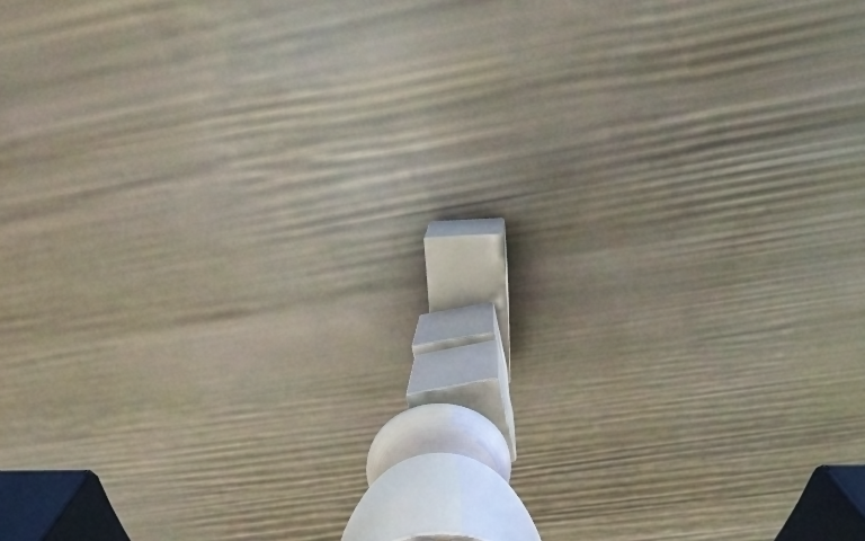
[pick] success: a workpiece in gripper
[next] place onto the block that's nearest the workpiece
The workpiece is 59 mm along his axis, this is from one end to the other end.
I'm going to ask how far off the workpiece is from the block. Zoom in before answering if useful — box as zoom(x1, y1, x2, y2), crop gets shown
zoom(310, 280, 560, 530)
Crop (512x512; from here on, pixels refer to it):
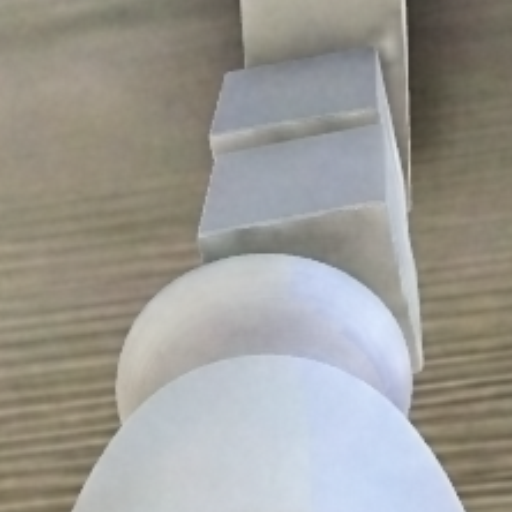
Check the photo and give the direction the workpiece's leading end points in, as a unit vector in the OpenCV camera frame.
[0.00, -0.31, 0.95]
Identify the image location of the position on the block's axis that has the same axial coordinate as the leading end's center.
(308, 369)
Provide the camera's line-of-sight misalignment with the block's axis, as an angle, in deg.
31
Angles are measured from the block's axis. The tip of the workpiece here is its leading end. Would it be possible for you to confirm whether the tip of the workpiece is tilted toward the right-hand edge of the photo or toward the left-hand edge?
It is tilted toward the left-hand edge.
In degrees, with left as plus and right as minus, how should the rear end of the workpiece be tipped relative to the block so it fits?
+4°
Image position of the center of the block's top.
(310, 308)
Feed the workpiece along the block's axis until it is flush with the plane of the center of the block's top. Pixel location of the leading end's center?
(270, 320)
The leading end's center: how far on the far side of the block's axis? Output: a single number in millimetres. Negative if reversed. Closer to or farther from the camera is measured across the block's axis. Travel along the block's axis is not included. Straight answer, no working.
2.6
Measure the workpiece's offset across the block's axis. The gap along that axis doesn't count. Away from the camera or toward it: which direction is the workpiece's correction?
Toward the camera.
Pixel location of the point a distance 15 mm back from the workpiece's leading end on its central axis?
(265, 449)
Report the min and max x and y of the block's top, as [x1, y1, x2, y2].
[192, 203, 426, 407]
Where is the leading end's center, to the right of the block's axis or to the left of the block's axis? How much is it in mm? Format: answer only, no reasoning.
6.0 mm left
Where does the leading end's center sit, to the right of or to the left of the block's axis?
Left
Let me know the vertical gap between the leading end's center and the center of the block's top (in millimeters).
15.7
